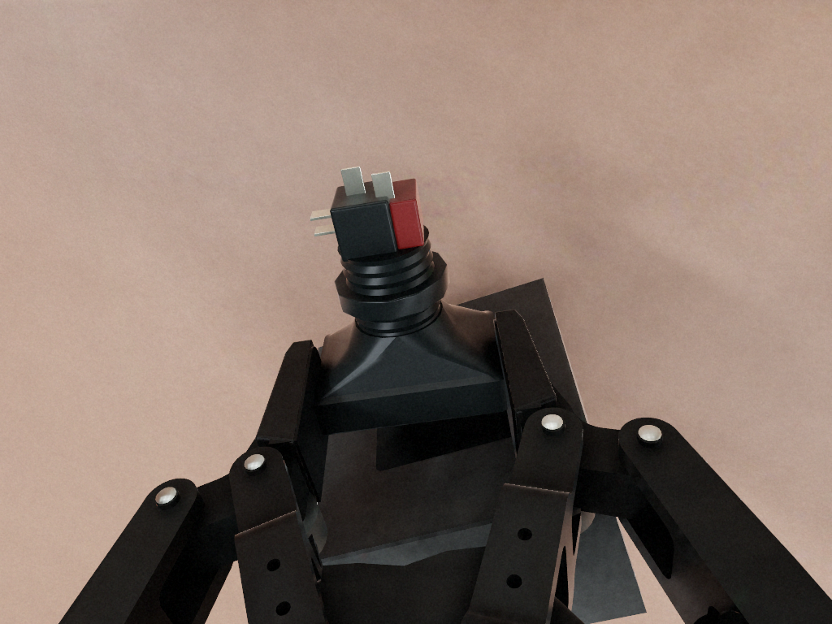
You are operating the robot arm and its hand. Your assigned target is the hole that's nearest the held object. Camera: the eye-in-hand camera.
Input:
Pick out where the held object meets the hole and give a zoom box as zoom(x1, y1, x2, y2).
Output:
zoom(170, 144, 650, 624)
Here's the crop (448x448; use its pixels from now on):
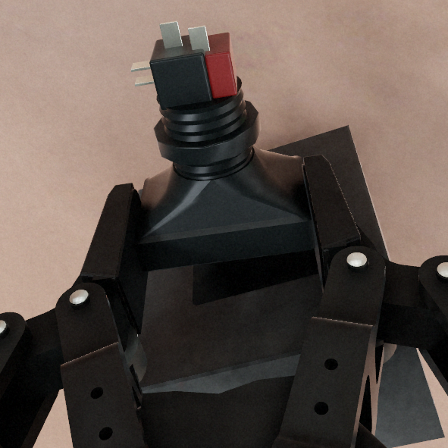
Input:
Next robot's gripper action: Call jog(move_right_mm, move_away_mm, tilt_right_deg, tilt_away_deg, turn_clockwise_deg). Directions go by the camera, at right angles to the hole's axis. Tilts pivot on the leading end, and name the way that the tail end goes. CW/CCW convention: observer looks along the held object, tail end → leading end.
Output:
jog(8.3, 3.5, -13, -5, 1)
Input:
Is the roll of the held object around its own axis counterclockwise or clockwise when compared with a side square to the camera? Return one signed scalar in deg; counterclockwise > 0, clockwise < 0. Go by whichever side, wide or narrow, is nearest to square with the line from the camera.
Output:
-7
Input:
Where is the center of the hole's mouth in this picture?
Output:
(266, 242)
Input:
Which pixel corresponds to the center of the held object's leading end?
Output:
(227, 225)
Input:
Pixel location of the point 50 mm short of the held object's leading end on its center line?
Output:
(195, 74)
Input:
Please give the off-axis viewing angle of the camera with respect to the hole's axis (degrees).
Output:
45°
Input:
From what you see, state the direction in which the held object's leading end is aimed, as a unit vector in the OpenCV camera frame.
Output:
[0.17, 0.85, 0.50]
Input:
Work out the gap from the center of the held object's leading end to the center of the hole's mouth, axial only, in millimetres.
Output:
18 mm
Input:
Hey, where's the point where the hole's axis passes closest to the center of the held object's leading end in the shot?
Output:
(248, 206)
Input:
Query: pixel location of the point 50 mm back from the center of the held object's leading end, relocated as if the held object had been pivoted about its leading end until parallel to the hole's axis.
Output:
(158, 95)
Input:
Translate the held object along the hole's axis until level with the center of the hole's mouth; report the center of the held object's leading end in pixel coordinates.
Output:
(247, 261)
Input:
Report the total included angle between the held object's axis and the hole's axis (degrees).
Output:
14°
